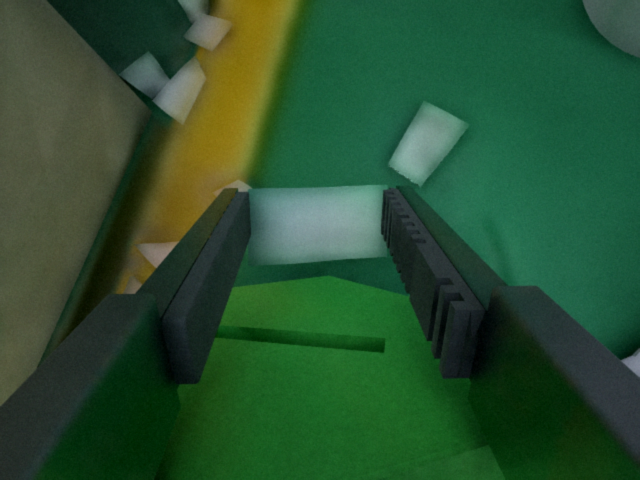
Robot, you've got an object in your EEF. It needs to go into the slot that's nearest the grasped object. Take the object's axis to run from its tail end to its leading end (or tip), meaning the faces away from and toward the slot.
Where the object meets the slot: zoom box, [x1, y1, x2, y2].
[100, 110, 440, 450]
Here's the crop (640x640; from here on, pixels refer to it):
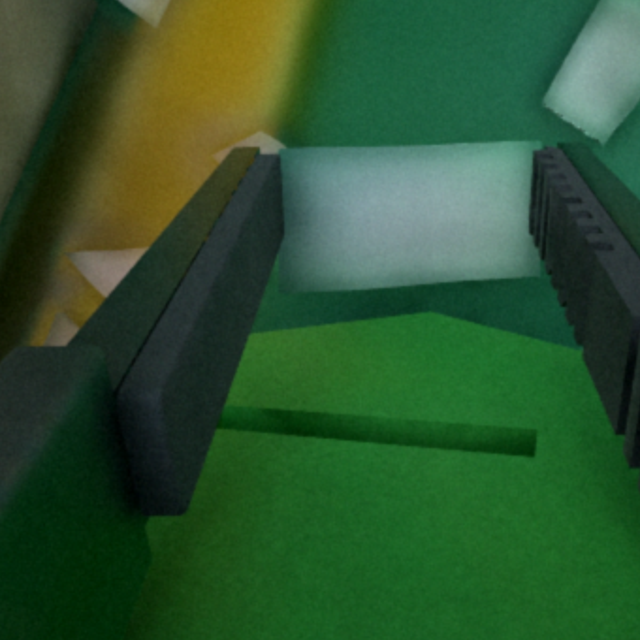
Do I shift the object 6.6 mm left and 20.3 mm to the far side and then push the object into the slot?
Not yet. That move goes the wrong way. Roll the object 14° clockwise, as seen from its tail end. Shift the object 6.6 mm left and 20.3 mm to the near side. Then push it straight in.
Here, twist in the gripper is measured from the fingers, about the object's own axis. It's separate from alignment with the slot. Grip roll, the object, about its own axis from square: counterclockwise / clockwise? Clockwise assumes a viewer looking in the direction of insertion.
counterclockwise
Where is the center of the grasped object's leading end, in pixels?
(410, 286)
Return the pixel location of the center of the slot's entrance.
(364, 428)
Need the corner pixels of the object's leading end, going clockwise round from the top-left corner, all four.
(282, 288), (535, 278), (539, 283), (279, 293)
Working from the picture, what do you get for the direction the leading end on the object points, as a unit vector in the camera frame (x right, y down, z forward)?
[0.03, 0.98, 0.20]
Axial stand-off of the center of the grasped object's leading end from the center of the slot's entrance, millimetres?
11.9 mm
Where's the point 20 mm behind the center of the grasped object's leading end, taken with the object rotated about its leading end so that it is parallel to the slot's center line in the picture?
(407, 149)
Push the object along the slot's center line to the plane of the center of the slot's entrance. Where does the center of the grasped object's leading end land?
(411, 362)
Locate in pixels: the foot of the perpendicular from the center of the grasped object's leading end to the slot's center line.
(361, 336)
